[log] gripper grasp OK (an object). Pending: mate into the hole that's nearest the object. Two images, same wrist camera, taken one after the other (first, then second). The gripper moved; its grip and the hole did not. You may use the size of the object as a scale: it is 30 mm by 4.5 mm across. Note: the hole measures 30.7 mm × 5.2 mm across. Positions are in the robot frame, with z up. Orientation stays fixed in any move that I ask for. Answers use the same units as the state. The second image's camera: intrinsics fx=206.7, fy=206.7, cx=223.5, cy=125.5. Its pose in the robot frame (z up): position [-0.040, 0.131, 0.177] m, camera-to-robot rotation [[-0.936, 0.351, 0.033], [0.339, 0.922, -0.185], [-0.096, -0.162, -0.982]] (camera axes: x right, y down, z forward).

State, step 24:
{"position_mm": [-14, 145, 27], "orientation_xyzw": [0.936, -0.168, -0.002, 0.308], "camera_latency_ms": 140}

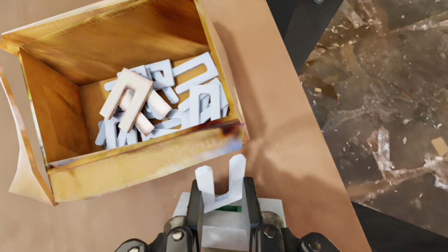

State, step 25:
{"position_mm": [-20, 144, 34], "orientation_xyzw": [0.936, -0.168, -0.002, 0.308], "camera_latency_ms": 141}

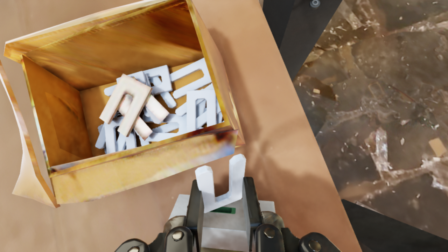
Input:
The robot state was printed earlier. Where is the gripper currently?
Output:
[-20, 144, 34]

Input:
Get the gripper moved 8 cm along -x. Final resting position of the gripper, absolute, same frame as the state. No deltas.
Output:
[-100, 144, 34]

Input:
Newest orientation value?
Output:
[0.936, -0.168, -0.002, 0.308]
